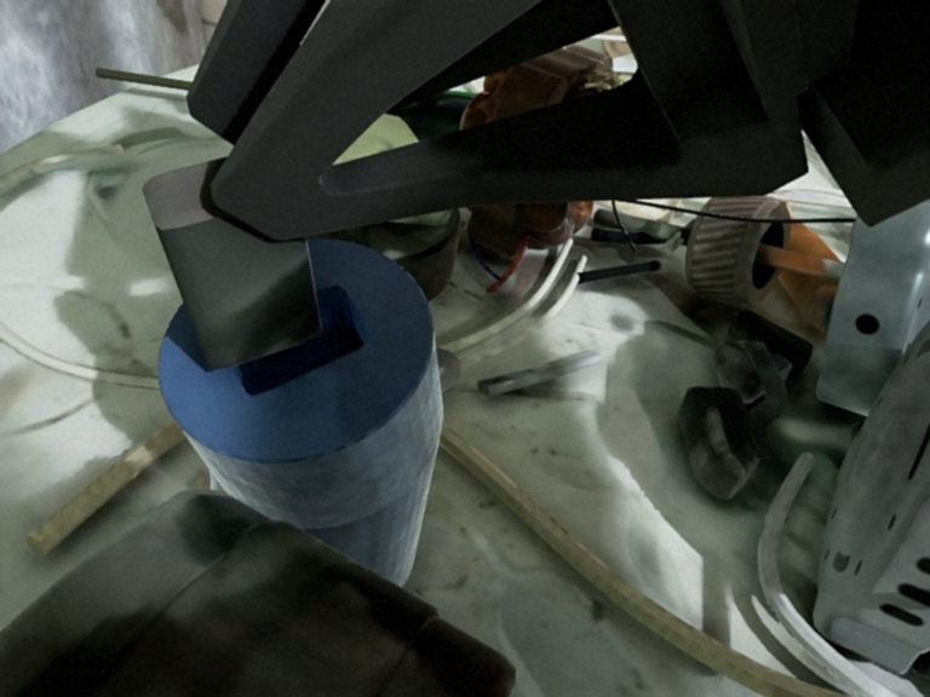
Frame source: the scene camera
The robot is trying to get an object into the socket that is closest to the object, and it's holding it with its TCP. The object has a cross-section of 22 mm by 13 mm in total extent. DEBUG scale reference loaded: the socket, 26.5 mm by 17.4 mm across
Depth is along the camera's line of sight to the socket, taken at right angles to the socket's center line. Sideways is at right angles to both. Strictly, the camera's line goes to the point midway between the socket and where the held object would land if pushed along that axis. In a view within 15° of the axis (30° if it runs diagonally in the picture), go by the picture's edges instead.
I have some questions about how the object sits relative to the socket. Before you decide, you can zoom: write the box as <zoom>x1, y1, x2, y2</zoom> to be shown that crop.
<zoom>110, 100, 460, 450</zoom>
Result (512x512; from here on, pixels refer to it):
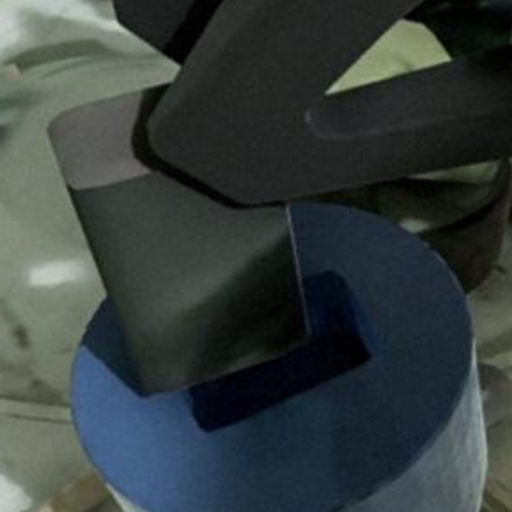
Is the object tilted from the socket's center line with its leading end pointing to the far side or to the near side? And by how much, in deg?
near side, 2°
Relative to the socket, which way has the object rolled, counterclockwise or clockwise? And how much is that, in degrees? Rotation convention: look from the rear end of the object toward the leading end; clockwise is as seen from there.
clockwise, 3°
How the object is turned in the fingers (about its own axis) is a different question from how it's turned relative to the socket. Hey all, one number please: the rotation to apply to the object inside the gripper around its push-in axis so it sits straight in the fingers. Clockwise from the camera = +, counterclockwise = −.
10°
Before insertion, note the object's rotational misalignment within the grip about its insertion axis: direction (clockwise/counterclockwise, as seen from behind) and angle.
Counterclockwise, 10°
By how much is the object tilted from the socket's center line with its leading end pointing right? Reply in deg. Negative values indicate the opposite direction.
-6
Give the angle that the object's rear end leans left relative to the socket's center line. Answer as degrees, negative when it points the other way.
-6
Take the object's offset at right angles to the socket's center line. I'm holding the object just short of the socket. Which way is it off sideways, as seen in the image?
Left.
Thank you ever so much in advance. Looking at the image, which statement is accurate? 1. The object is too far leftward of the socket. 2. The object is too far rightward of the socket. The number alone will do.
1
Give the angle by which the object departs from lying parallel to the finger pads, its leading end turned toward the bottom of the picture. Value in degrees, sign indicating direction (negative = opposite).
11
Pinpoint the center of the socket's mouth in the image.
x=271, y=347
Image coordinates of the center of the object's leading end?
x=219, y=342
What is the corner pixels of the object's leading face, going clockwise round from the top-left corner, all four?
x=122, y=334, x=284, y=283, x=316, y=350, x=148, y=406
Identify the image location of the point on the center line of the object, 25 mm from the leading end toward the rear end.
x=181, y=200
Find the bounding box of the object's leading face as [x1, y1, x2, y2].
[122, 283, 316, 406]
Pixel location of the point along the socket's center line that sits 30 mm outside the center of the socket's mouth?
x=211, y=187
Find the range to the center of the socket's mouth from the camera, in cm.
14.8 cm
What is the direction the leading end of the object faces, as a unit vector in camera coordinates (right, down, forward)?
[-0.04, 0.63, 0.78]
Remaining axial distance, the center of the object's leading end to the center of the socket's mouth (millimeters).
1.9 mm
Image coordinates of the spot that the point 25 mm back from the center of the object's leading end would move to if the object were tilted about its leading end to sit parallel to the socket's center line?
x=161, y=210
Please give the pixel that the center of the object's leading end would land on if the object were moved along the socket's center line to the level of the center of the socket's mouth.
x=223, y=350
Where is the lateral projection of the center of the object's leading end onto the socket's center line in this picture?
x=268, y=338
